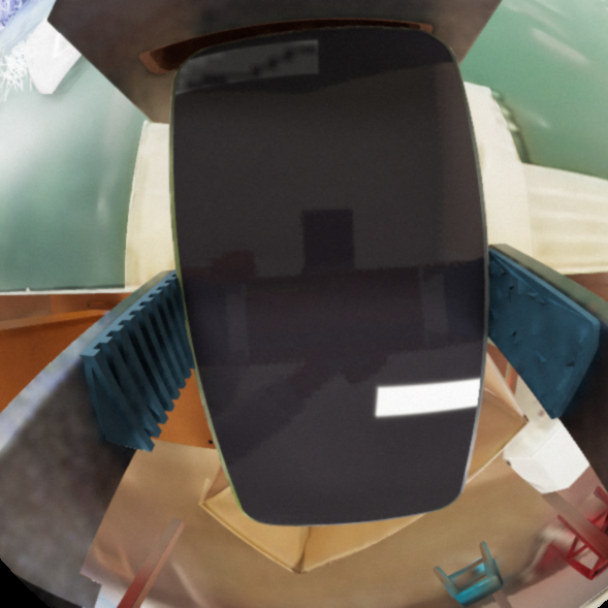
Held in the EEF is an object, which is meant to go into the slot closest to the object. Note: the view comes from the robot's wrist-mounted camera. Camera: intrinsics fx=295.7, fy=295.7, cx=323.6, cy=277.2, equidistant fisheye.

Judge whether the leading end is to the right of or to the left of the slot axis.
right
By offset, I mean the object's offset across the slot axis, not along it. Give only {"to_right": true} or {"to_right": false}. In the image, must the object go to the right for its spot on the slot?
{"to_right": false}
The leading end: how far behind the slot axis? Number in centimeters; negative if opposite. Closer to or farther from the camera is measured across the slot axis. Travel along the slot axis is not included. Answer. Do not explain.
-0.1
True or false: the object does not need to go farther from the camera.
False
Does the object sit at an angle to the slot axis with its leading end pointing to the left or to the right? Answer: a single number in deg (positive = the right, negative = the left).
-1
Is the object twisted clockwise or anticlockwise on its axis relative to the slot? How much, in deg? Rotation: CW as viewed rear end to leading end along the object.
2° anticlockwise
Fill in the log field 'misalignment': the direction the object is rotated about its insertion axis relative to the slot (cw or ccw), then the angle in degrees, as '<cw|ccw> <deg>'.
ccw 2
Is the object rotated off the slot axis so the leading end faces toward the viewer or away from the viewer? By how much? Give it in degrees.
7° toward
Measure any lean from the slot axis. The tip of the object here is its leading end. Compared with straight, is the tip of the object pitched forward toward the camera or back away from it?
The tip is pitched forward toward the camera.
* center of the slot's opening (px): [281, 35]
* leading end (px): [311, 36]
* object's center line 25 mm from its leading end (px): [318, 108]
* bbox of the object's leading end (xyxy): [196, 24, 427, 62]
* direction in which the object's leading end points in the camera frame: [-0.09, -0.99, -0.12]
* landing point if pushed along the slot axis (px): [311, 32]
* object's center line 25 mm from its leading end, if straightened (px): [316, 102]
